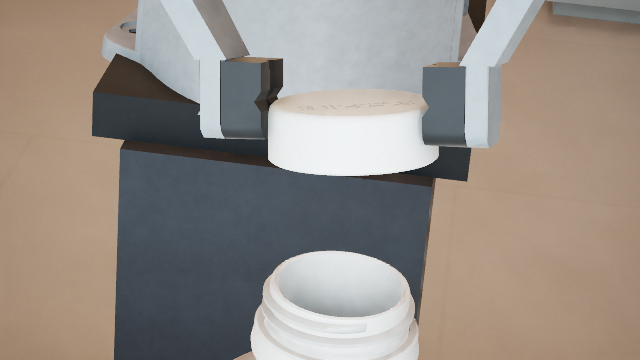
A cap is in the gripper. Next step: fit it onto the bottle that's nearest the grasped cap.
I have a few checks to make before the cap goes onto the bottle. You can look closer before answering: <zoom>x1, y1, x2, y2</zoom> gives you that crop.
<zoom>190, 0, 530, 340</zoom>
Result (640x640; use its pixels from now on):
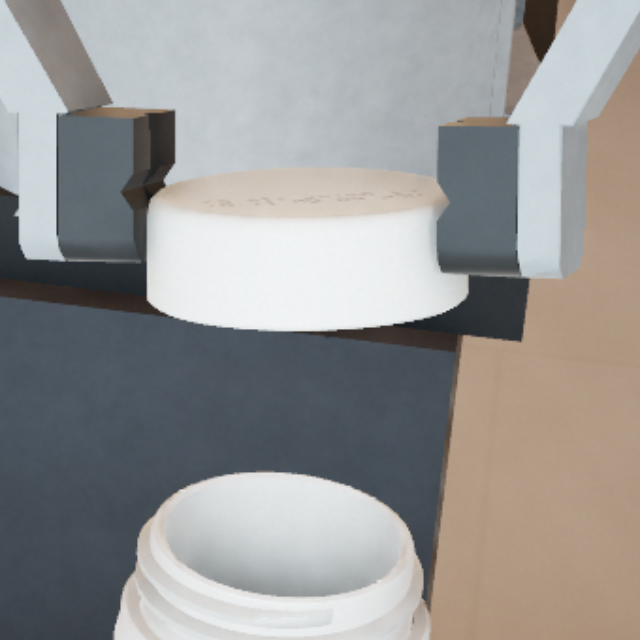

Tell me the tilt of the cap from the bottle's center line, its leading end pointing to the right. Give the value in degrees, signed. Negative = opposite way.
6

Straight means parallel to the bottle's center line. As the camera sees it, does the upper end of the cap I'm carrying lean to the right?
No

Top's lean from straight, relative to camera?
13° away from the camera.

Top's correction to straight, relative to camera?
13° toward the camera.

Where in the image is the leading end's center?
(307, 297)

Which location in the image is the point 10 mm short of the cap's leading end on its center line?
(306, 215)

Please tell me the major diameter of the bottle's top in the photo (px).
267

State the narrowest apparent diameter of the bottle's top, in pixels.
131

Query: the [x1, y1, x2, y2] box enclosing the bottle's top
[150, 469, 416, 601]

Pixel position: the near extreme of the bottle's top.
(276, 601)

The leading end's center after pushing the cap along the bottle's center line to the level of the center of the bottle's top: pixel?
(285, 534)
